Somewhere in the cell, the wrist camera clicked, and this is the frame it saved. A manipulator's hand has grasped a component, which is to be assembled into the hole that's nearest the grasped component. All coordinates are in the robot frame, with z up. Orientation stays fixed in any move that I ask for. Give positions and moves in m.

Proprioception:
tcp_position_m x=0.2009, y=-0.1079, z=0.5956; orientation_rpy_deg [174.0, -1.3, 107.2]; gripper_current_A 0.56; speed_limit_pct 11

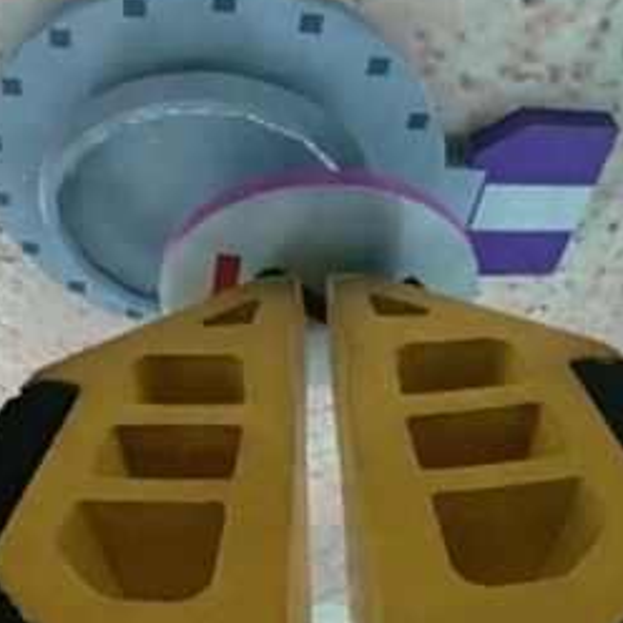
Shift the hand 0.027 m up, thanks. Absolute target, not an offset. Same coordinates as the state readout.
x=0.2009, y=-0.1079, z=0.6226
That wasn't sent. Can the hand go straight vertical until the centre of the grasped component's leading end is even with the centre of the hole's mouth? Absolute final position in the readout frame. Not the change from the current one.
x=0.2009, y=-0.1079, z=0.5825
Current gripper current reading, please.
0.56 A
